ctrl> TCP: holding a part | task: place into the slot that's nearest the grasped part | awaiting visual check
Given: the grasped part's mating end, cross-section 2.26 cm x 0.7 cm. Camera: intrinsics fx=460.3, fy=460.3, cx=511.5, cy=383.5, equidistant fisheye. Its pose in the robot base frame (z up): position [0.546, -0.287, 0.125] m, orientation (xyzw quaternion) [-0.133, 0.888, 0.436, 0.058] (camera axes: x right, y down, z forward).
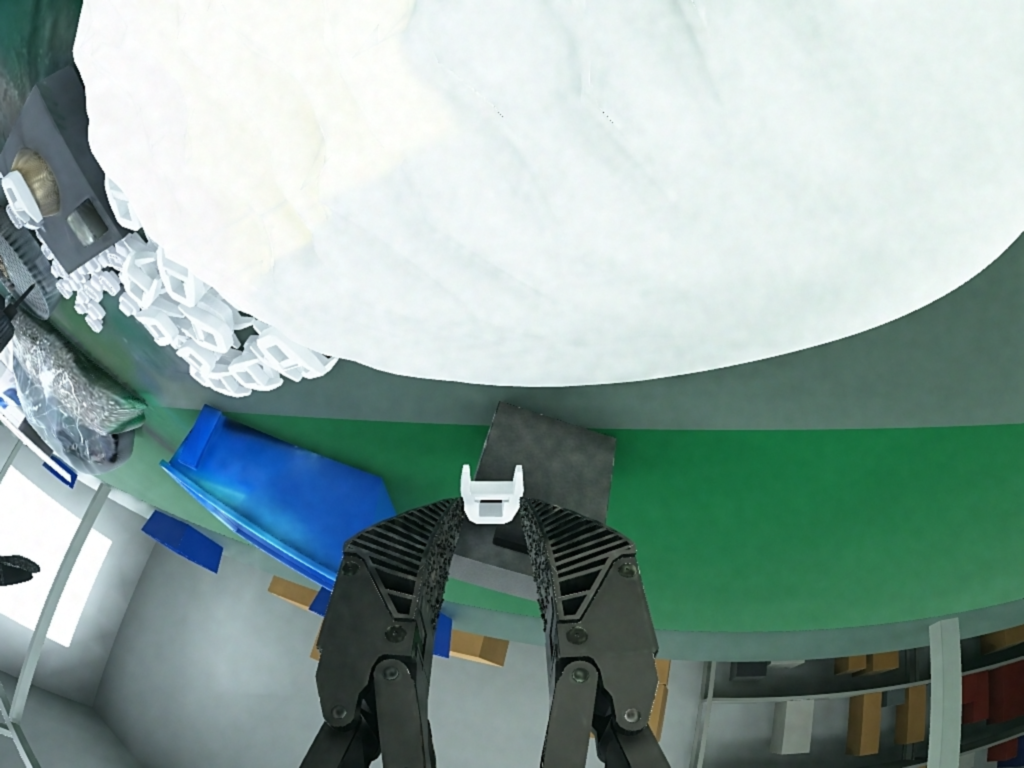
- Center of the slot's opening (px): (524, 541)
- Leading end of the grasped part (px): (490, 517)
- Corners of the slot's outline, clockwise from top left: (497, 522), (556, 539), (551, 560), (491, 544)
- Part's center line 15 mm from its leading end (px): (491, 496)
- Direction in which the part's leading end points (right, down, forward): [-0.07, 0.76, 0.64]
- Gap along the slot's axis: 2 mm
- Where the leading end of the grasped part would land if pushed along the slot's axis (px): (489, 518)
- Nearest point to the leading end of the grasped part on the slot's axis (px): (525, 540)
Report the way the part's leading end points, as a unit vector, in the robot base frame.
[-0.16, 0.97, 0.20]
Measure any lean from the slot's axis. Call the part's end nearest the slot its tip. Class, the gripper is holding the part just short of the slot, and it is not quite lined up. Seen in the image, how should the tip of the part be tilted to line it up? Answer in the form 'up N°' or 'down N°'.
up 14°
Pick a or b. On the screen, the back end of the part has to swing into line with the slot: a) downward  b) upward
a
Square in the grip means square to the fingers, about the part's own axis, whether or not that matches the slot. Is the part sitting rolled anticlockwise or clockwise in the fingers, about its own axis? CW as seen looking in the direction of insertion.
Anticlockwise
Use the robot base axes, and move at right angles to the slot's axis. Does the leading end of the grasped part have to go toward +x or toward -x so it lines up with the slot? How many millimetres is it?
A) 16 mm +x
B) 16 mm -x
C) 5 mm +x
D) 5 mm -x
B
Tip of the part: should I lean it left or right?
Left.
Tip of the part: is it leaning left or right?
Right.
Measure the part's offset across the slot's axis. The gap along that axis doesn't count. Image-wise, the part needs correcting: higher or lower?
Lower
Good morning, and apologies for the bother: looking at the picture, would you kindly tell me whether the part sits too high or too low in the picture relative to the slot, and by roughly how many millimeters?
Too high, by 9 mm
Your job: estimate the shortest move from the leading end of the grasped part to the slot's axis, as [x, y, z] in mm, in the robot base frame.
[-16.2, 0.5, 5.4]
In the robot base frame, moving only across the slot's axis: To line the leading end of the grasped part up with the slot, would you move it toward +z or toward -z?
+z
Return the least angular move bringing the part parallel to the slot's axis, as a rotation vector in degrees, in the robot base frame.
[-12, 0, -11]
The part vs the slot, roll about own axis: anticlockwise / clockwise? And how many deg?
15 degrees anticlockwise
